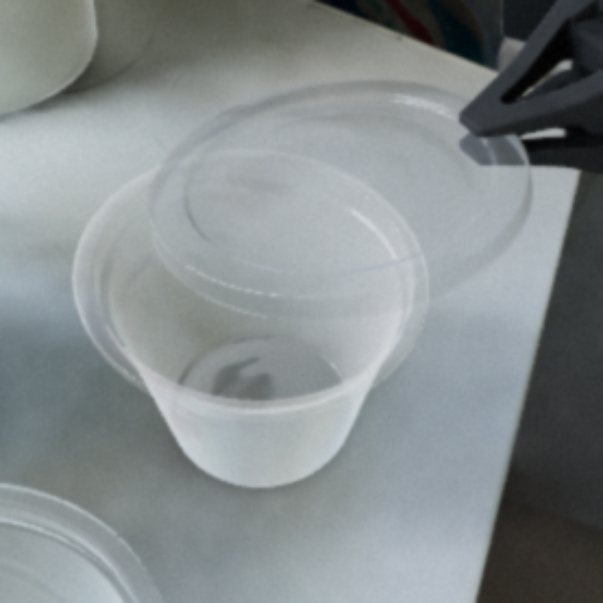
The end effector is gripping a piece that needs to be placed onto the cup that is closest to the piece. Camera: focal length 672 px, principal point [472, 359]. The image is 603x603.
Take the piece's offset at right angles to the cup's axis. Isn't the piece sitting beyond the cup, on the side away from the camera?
Yes
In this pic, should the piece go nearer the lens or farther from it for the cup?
Nearer
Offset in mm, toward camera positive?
-12.7 mm
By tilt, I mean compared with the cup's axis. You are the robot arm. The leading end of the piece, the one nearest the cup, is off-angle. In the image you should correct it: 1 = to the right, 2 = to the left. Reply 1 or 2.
2
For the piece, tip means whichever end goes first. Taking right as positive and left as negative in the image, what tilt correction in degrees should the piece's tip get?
-14°
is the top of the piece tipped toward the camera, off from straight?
no
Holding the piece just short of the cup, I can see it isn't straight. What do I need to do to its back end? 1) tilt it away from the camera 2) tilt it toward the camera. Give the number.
2
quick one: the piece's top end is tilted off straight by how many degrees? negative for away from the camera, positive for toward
-10°
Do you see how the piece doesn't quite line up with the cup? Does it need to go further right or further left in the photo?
It needs to go further left.
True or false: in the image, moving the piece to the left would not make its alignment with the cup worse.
True
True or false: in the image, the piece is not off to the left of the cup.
True
